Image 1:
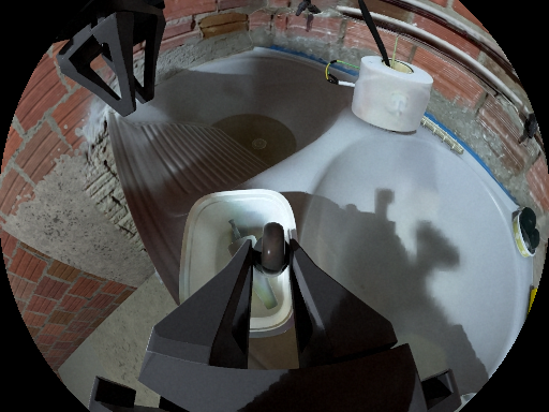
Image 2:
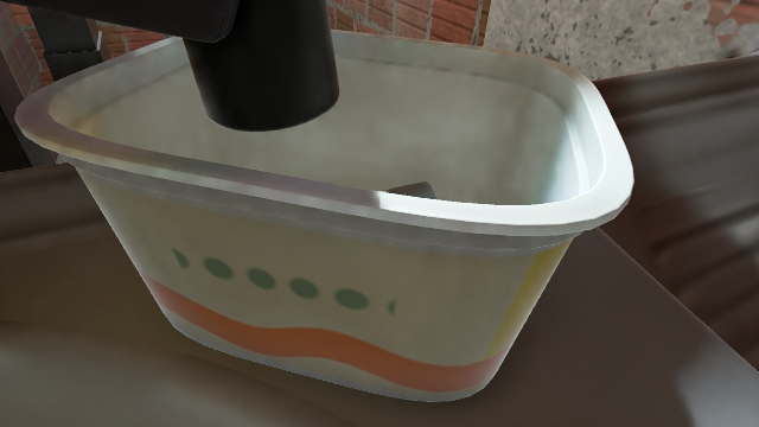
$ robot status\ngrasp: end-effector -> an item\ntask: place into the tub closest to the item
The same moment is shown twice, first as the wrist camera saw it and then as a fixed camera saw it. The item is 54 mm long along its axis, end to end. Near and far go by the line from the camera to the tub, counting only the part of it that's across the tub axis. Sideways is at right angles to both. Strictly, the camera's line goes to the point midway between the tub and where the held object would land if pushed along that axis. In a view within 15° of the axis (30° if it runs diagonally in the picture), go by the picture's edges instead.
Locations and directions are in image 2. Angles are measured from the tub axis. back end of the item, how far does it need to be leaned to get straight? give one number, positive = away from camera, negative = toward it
+2°

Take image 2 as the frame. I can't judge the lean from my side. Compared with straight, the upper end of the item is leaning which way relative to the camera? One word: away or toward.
toward

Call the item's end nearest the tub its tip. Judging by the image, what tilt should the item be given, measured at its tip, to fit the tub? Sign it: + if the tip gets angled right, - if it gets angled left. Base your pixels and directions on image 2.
-5°

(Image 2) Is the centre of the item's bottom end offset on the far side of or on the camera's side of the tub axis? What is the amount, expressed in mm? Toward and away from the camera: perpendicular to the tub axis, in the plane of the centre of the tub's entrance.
20.3 mm to the camera's side

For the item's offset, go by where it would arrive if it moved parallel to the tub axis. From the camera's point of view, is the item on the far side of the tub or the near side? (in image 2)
The near side

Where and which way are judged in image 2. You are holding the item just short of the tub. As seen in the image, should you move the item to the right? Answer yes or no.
Yes

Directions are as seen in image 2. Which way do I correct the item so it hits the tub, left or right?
right
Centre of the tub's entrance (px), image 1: x=236, y=257
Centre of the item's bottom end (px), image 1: x=270, y=261
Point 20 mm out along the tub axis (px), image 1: x=230, y=249
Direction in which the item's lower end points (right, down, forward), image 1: [-0.05, 0.43, 0.90]
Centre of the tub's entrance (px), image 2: x=343, y=82
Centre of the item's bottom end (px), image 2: x=274, y=102
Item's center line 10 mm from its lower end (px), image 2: x=262, y=45
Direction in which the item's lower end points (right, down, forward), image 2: [0.05, 0.77, 0.63]
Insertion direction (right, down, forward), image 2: [-0.04, 0.80, 0.60]
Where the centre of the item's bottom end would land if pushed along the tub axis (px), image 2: x=277, y=121
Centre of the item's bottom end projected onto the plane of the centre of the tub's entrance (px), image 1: x=270, y=262

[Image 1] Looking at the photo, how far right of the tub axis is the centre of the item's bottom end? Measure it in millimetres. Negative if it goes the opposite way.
19.5

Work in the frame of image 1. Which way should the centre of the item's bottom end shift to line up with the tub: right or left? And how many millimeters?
19.5 mm left
